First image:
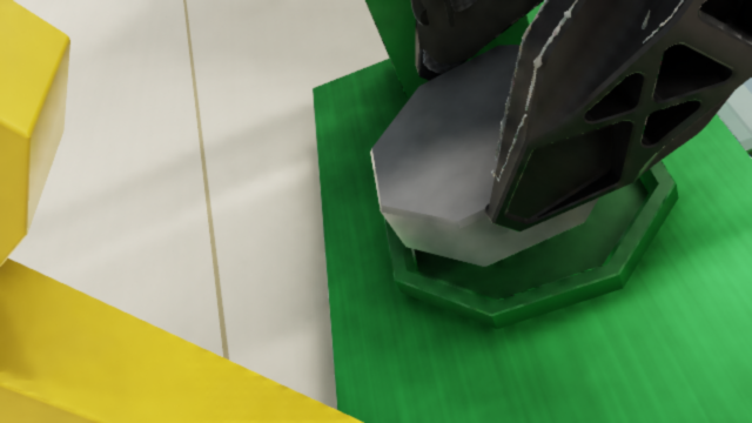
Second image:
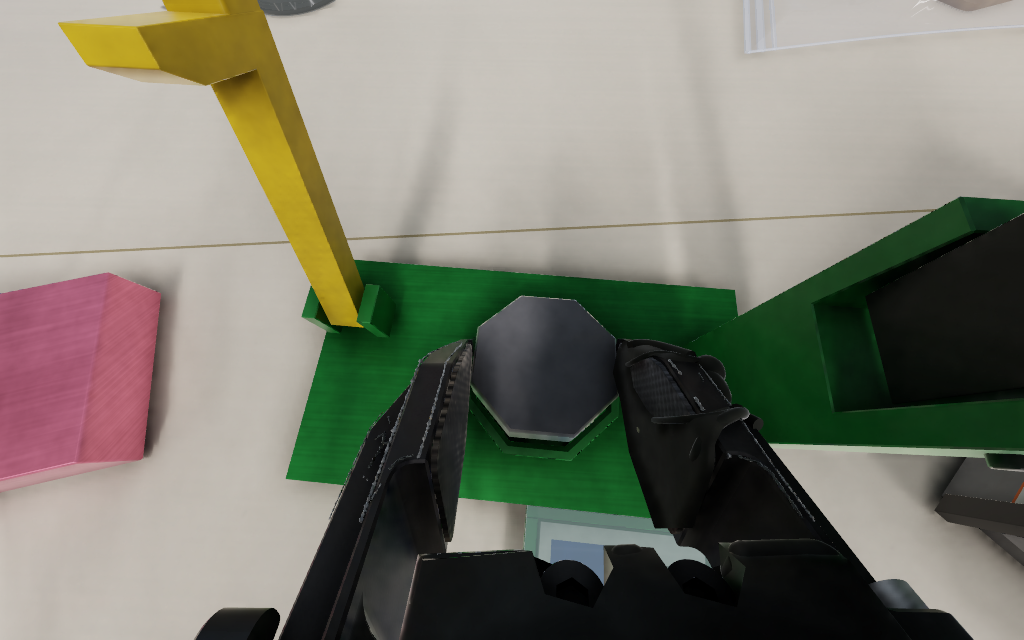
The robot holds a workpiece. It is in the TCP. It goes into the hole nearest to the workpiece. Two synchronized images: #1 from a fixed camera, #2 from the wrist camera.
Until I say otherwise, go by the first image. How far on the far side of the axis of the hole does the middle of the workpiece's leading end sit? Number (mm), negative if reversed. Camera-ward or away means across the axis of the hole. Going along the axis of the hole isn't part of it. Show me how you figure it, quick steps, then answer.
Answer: Lower end at (505, 169), hole at (516, 194)
Gap along the axis ≈ 7.4 mm
Pushed straight in, it lands at (514, 197)
Its miss has a component of 2.0 px nearer to the camera
Scale that way ≈ 3.46 px/mm
Offset = 2.0 / 3.46 = 0.6 mm
Answer: -0.6
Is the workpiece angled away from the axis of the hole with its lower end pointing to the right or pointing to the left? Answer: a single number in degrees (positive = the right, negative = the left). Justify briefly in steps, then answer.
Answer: Lower end at (505, 169)
10 mm back along its center line: (484, 132)
If it were straight, that would be at (491, 129)
The difference has a component of 7.0 px to the left
At about 5.63 px/mm, that's 7.0 / 5.63 = 1.2 mm
Its upper end leans asin(1.2 / 10) = 7° that way, so its lower end points to the right
Answer: +7
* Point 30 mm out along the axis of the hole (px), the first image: (474, 70)
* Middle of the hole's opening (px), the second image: (542, 376)
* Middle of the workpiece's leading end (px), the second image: (542, 370)
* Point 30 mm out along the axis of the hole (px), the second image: (549, 358)
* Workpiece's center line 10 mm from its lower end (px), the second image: (544, 361)
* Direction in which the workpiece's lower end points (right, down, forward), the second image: [-0.01, 0.43, 0.90]
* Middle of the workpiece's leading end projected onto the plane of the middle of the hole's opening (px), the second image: (540, 374)
